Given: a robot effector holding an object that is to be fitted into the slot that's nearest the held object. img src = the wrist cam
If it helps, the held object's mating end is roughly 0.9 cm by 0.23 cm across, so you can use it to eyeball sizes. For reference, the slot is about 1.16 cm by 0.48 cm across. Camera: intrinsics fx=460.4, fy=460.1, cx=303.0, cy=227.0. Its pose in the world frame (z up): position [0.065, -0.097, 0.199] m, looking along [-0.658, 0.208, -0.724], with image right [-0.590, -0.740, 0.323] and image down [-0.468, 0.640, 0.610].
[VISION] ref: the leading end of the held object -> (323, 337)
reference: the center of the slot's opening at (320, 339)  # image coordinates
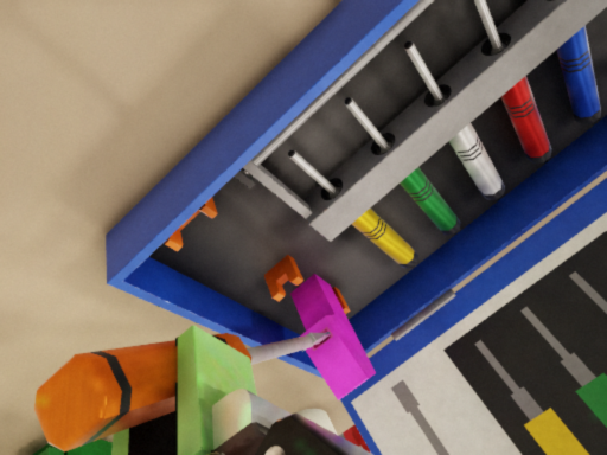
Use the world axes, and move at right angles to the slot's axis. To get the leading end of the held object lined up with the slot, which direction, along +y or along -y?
+y

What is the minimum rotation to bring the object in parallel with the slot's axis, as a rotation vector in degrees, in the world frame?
[0, 0, 1]

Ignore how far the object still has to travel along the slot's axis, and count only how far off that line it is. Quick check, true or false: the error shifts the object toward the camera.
True

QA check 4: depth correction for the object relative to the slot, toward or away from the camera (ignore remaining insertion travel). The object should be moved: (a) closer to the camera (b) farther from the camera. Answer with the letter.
b
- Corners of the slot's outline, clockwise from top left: (309, 341), (326, 329), (331, 336), (314, 349)

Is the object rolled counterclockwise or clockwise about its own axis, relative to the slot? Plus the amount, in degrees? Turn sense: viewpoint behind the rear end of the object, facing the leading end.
0 deg
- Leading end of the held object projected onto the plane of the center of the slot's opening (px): (325, 337)

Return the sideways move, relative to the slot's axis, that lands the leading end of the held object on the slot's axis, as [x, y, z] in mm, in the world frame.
[0.3, 2.7, -0.6]

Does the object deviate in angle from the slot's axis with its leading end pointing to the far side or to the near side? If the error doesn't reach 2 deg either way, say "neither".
neither

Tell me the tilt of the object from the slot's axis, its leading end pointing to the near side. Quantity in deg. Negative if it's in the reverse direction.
-1
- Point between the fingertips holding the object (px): (184, 369)
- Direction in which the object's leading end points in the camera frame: [0.36, 0.14, 0.92]
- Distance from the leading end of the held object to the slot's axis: 3 mm
